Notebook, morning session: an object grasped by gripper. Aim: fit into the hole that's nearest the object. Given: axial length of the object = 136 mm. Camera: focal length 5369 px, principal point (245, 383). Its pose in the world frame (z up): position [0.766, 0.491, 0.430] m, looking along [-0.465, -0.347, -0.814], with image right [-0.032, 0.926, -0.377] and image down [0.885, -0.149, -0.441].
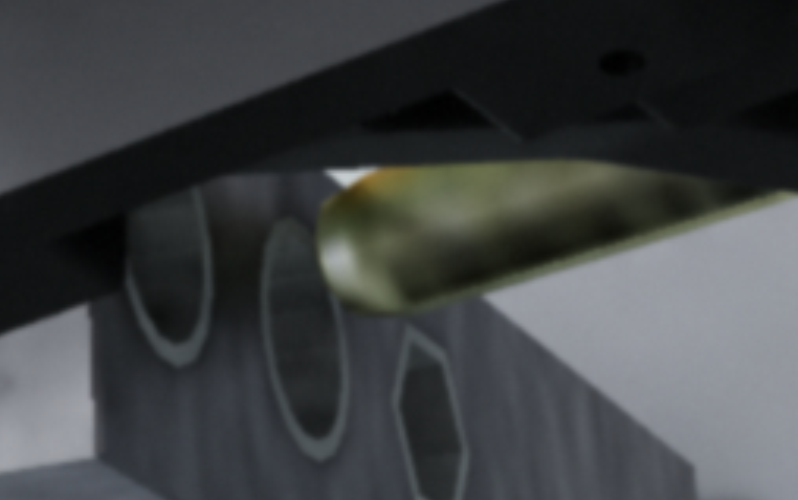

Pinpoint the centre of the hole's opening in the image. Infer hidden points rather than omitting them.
(305, 338)
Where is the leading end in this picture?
(329, 263)
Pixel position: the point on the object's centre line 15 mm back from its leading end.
(505, 207)
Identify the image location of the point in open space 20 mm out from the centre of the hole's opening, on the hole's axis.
(558, 297)
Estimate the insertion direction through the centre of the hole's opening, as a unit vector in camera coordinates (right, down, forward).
[-0.93, 0.15, 0.35]
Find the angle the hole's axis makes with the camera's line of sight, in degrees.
70 deg
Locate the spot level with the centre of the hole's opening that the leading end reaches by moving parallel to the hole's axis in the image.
(316, 265)
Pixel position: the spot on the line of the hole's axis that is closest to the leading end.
(318, 336)
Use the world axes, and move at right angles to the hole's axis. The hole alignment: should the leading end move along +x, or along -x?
+x
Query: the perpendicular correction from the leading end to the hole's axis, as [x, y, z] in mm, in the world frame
[7.2, 0.0, 1.8]
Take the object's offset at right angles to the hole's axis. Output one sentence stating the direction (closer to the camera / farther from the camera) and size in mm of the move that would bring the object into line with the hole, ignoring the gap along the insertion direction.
Move it 5 mm closer to the camera.
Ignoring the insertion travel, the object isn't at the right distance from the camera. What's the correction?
Bring it closer to the camera.
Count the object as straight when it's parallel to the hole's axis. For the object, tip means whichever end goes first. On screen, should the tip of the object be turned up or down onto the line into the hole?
up
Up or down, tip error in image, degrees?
Down 7°
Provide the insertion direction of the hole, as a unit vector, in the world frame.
[0.00, -1.00, 0.00]
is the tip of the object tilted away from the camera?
yes
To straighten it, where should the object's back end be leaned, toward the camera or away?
It should be leaned away from the camera.
